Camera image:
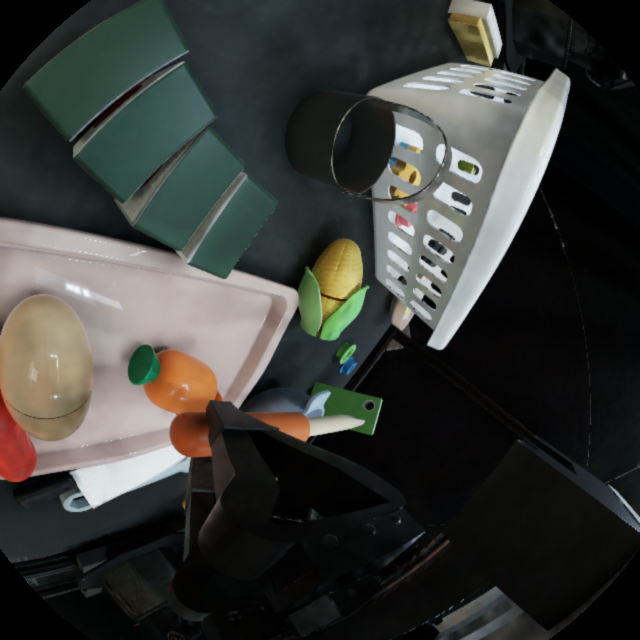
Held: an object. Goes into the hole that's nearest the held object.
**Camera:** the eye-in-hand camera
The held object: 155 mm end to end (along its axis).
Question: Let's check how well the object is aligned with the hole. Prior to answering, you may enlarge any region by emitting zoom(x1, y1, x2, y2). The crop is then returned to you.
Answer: zoom(300, 370, 400, 470)
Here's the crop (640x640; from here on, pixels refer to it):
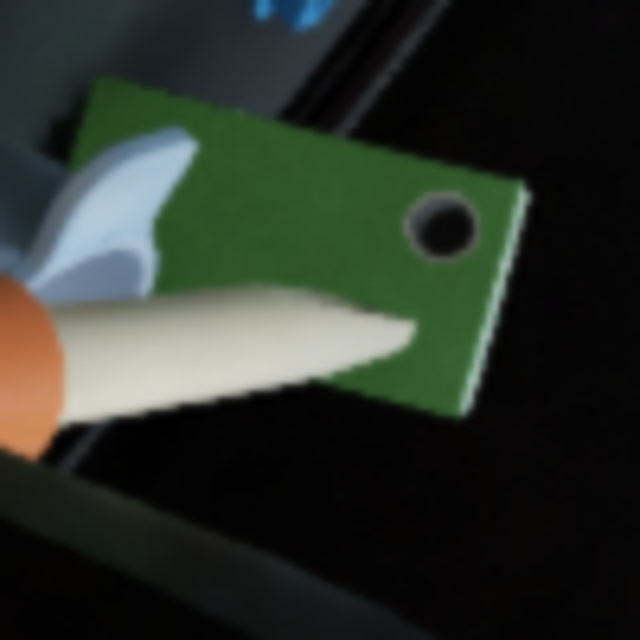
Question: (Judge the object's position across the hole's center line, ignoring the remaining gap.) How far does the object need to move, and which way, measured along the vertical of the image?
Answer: 19.5 mm toward the top
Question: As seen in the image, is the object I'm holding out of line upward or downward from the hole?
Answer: downward
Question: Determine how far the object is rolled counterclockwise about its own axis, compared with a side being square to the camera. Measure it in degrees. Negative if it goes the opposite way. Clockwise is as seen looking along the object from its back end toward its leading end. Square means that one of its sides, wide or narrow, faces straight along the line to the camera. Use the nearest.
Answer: -26
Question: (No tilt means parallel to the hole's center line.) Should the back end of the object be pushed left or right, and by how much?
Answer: Right, 22°
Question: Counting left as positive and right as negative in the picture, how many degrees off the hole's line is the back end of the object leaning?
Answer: 22°
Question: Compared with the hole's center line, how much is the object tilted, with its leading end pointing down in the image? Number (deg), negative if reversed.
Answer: -4
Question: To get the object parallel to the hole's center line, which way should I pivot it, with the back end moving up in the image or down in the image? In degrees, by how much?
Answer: Up, 4°
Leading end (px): (370, 319)
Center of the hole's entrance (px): (442, 227)
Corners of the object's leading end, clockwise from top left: (331, 292), (417, 321), (410, 346), (324, 317)
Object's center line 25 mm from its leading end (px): (269, 335)
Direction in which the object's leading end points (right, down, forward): [0.59, 0.23, 0.77]
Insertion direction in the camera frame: [0.24, 0.35, 0.91]
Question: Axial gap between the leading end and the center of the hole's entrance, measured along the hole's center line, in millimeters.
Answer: Can't tell exactly when looking along the axis: roughly 124 to 163 mm. A side view would help.
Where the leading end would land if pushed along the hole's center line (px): (442, 316)
